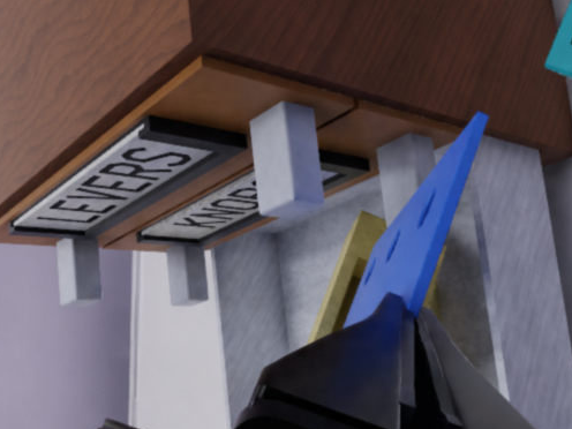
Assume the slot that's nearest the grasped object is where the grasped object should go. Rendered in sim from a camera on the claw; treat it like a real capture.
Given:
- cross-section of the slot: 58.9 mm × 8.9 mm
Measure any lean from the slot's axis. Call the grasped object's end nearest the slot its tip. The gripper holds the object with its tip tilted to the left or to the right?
The tip is tilted to the right.
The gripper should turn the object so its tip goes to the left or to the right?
So the tip goes to the left.
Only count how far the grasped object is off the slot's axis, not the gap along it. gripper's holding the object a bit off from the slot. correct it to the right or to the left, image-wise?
to the left
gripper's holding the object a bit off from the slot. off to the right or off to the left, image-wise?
to the right
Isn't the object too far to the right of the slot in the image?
Yes
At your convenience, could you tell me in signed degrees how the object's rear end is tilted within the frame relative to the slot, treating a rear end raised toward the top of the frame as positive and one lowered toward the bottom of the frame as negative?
-12°
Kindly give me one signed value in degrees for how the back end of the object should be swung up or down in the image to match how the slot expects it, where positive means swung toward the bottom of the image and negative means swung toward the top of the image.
-12°
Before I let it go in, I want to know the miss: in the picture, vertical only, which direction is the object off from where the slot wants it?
Up
